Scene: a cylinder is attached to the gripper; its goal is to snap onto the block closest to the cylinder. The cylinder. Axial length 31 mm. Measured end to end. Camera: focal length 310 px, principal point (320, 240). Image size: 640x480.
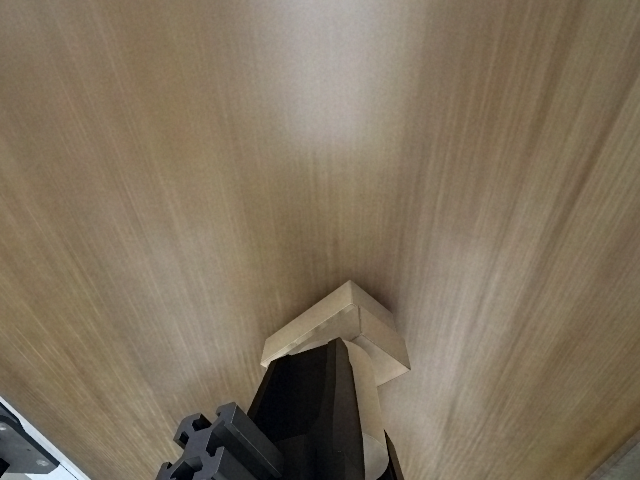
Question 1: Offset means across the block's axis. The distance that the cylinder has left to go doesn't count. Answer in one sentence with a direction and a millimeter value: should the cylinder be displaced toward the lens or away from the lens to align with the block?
It should be displaced 21.9 mm away from the lens.

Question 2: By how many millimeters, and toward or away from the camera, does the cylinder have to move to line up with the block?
21.9 mm away from the camera.

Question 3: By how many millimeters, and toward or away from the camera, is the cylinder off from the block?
21.9 mm toward the camera.

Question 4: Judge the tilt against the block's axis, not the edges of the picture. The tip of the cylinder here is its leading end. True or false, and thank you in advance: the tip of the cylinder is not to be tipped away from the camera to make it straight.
True

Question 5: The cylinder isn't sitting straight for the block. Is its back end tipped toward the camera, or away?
Toward
